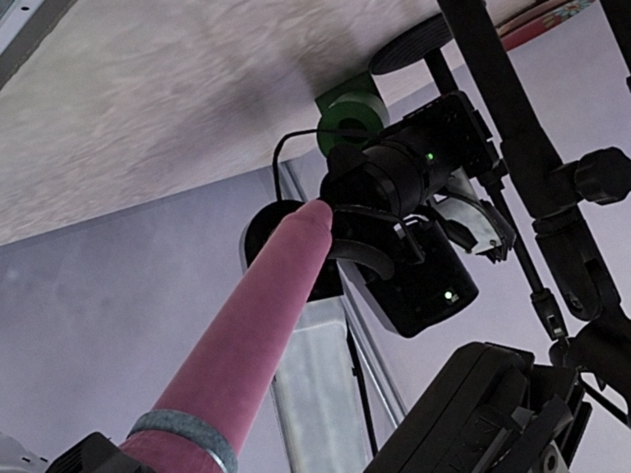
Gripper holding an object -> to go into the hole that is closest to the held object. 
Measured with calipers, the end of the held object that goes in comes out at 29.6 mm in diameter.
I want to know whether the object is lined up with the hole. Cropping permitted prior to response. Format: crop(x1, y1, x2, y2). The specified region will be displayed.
crop(180, 0, 530, 350)
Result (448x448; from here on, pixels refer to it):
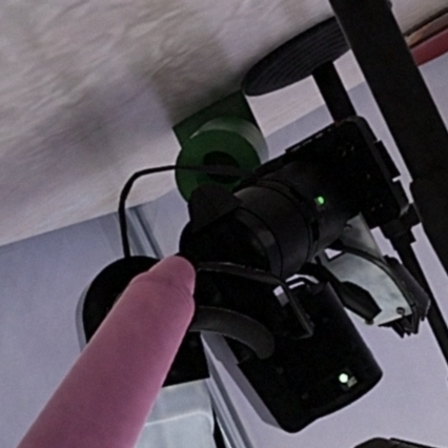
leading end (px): (177, 271)
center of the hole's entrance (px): (217, 174)
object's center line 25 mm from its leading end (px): (161, 300)
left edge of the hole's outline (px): (194, 173)
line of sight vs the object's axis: 33.1°
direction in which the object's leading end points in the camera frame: [0.27, -0.52, 0.82]

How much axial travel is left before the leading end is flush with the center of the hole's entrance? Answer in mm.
Hard to tell at this size: probably 202 to 255 mm. A closer look would settle it.
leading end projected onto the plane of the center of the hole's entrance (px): (235, 168)
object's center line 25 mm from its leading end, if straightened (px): (165, 292)

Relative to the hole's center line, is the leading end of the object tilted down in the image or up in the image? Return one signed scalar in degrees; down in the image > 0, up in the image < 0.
-8.9

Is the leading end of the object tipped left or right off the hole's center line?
right

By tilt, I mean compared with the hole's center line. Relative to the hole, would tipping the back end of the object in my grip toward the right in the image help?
Yes

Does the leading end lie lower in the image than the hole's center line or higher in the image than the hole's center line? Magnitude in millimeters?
4.5 mm higher

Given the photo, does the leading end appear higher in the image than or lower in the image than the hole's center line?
higher
